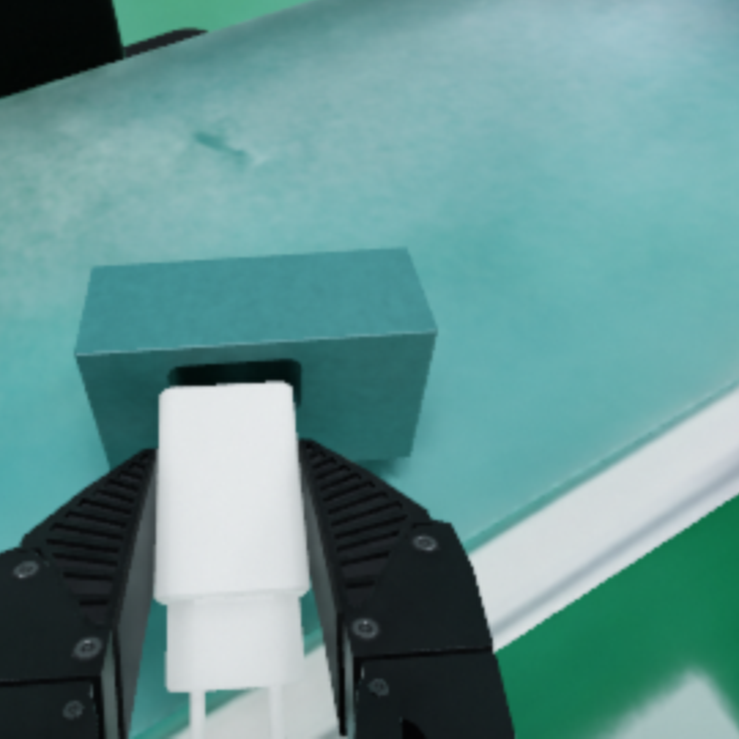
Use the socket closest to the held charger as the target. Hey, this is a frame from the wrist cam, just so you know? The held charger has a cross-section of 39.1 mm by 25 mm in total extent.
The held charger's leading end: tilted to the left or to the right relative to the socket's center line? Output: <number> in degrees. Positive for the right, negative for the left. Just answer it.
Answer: -0.1

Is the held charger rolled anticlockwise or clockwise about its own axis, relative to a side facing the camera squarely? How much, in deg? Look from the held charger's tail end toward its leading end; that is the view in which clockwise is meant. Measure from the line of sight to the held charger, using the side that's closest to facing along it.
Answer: anticlockwise, 0.9°

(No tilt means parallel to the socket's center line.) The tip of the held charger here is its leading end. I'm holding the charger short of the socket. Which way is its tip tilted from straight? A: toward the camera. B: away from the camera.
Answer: A

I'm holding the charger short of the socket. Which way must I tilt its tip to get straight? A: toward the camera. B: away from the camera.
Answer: B

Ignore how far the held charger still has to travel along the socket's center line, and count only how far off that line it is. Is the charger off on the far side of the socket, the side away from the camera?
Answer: No
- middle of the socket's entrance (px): [236, 390]
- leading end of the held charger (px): [226, 396]
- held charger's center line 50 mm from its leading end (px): [233, 588]
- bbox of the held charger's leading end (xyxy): [158, 379, 292, 412]
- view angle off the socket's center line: 54.1°
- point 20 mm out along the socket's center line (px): [239, 448]
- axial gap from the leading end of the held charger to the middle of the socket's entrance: 4.3 mm
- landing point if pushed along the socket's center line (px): [226, 384]
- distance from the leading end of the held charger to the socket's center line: 4.3 mm
